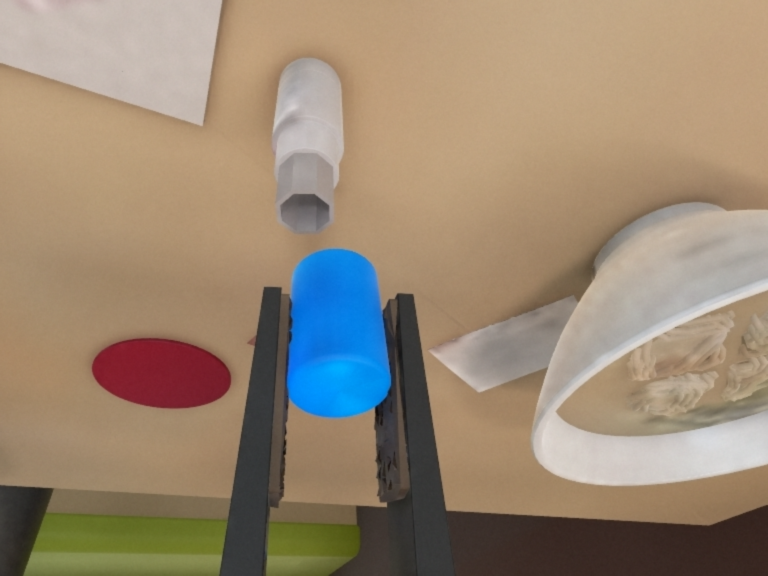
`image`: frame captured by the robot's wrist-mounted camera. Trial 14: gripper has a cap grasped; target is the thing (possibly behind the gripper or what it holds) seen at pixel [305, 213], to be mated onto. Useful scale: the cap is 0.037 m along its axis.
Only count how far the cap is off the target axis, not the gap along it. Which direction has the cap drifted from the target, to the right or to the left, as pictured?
It has drifted to the right.
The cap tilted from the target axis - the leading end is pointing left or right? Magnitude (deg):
1 deg left
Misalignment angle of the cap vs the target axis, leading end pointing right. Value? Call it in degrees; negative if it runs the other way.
-1
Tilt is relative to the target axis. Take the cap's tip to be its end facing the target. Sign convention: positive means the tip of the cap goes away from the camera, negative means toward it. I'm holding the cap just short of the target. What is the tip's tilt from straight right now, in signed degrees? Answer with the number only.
6
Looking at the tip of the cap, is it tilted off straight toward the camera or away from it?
Away
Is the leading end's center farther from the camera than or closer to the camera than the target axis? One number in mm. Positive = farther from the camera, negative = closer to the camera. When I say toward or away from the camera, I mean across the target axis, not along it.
3
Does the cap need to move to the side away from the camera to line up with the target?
No
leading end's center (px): (335, 281)
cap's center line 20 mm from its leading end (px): (337, 334)
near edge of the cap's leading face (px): (336, 247)
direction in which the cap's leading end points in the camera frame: [-0.10, -0.68, 0.72]
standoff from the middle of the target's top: 26 mm
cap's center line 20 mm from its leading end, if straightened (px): (335, 339)
